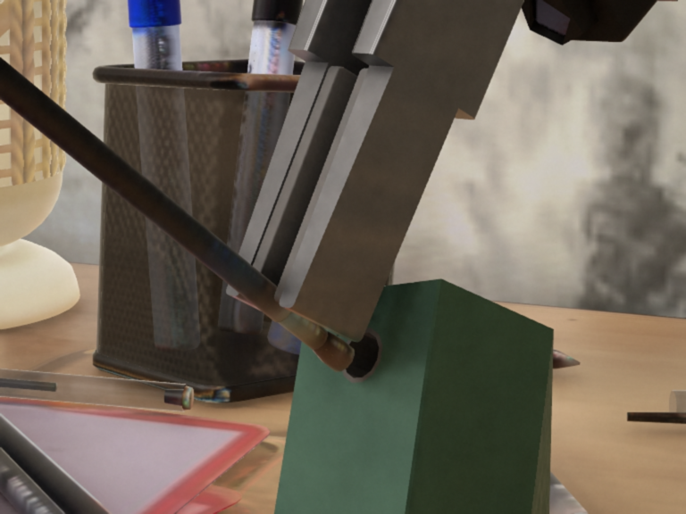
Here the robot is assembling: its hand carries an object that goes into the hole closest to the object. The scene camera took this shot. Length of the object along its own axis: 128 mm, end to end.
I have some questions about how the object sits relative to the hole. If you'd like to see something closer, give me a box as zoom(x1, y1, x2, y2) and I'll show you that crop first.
zoom(220, 260, 390, 430)
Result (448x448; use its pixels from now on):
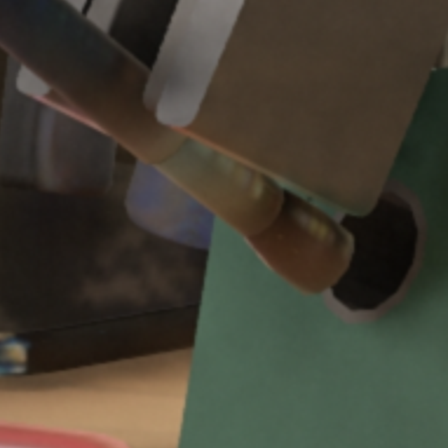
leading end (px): (323, 261)
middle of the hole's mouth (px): (371, 251)
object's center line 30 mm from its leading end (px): (67, 51)
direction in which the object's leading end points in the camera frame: [0.61, 0.53, 0.59]
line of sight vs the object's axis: 52°
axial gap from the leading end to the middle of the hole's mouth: 4.0 mm
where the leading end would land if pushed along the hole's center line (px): (359, 275)
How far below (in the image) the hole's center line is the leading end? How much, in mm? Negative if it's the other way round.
2.0
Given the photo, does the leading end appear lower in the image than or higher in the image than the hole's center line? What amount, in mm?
lower, 2.0 mm
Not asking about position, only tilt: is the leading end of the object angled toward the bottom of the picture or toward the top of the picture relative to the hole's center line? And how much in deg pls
down, 14°
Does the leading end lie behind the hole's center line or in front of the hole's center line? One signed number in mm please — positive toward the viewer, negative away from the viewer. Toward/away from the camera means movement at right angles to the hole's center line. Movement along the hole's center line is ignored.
-0.3
